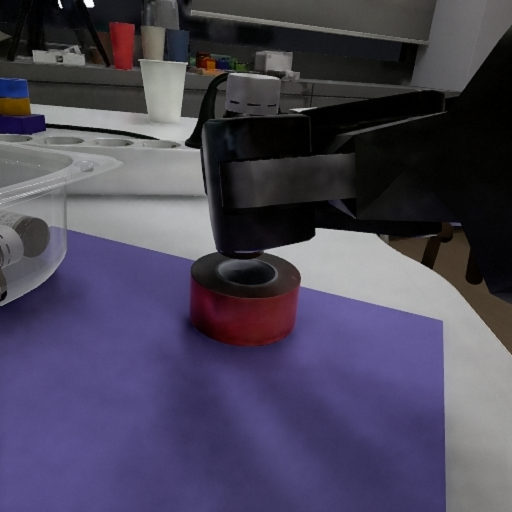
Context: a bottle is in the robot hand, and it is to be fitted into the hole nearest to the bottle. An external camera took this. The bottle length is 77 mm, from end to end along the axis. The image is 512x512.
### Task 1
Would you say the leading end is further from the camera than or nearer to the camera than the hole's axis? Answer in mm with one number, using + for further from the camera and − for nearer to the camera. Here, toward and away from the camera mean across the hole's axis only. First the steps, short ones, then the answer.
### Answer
Leading end at (239, 249), hole at (247, 271)
Gap along the axis ≈ 8.3 mm
Pushed straight in, it lands at (238, 265)
Its miss has a component of 5.0 px further from the camera
Scale that way ≈ 0.9 px/mm
Offset = 5.0 / 0.9 = 5.6 mm
Final answer: 5.6
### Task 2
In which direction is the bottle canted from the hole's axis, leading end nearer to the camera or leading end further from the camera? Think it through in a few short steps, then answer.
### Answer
If it were straight, the bottle would be seen about 67° from end-on
It's seen about 65° from end-on
Its top leans 67 - 65 = 2° nearer to the camera, so its leading end points further from the camera
Final answer: further
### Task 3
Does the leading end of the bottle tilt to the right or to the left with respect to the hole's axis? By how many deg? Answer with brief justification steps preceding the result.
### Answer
Leading end at (239, 249)
50 mm back along its center line: (248, 143)
If it were straight, that would be at (247, 142)
The difference has a component of 1.5 px to the right
At about 2.35 px/mm, that's 1.5 / 2.35 = 0.6 mm
Its top leans asin(0.6 / 50) = 1° that way, so its leading end points to the left
Final answer: left, 1°
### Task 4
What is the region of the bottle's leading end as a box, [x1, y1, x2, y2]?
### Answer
[215, 239, 264, 260]
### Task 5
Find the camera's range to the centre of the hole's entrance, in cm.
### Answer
20.7 cm
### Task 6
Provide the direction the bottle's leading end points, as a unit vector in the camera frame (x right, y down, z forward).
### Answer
[-0.09, 0.89, 0.44]
